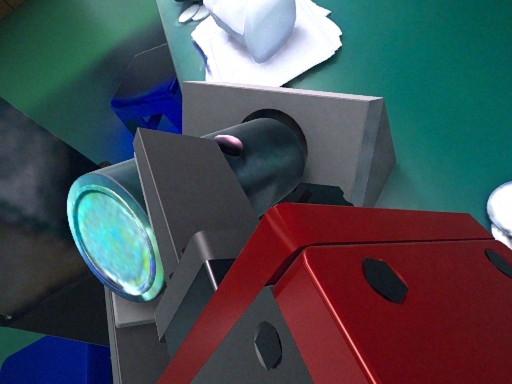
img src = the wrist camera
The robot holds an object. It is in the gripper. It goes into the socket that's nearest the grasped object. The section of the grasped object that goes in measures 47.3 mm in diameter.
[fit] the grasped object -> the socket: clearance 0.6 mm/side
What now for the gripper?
Swing the object's tail end 3 degrees toward the top of the picture and 4 degrees toward the viewer, pivoting on its leading end. Shift the object 4.2 mm toward the top of the picture. Then slide it straight in.

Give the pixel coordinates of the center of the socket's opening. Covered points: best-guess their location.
(268, 150)

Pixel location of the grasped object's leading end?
(268, 158)

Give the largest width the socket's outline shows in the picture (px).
82

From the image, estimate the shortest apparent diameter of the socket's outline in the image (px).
72

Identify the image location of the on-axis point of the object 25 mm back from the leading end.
(246, 170)

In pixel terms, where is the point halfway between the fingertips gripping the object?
(154, 203)

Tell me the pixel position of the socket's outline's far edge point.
(237, 163)

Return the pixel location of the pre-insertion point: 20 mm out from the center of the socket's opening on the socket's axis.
(253, 156)

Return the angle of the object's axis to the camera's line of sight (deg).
33

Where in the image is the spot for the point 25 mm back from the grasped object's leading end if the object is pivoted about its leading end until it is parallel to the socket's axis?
(248, 166)

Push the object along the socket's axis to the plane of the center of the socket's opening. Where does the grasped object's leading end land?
(271, 157)
